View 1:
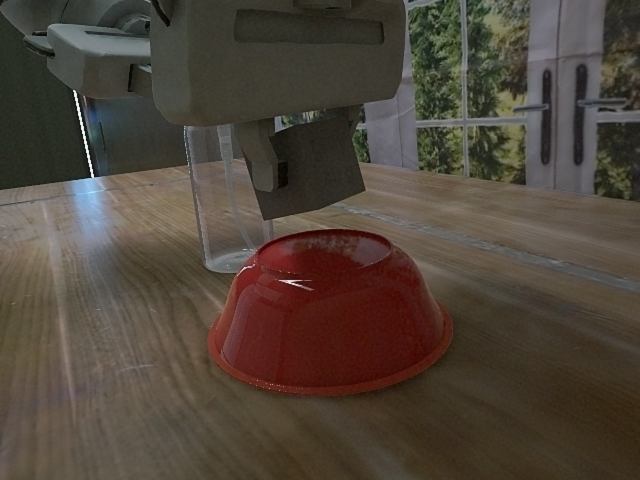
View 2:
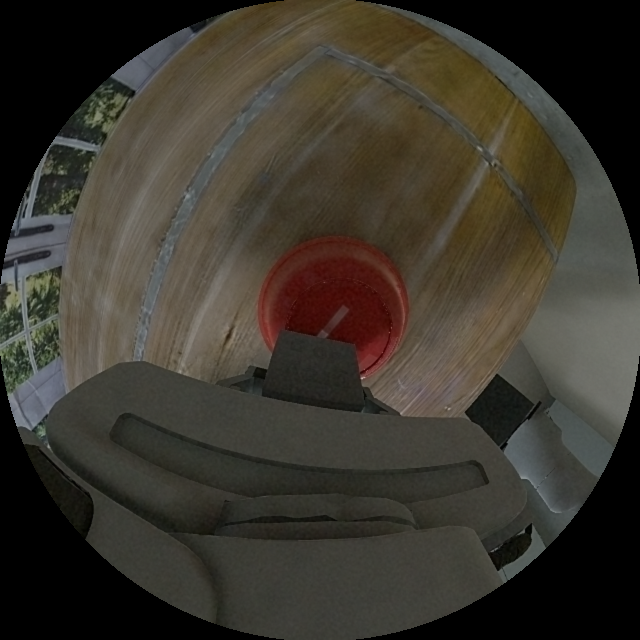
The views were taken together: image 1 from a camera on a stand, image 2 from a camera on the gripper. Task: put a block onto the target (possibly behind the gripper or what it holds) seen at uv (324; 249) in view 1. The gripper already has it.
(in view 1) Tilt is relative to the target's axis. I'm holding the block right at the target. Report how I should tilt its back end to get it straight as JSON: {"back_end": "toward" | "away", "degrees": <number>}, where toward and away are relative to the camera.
{"back_end": "toward", "degrees": 8}
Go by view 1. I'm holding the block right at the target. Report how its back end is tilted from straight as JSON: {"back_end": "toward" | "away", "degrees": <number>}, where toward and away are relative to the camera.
{"back_end": "away", "degrees": 8}
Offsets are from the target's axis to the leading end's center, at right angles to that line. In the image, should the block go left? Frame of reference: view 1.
No
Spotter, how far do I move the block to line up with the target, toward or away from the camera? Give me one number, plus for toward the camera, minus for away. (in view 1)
+28.9 mm
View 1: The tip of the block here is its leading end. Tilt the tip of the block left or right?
Left
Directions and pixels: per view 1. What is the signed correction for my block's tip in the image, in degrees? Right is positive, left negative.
-12°
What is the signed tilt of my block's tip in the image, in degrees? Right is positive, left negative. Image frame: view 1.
12°
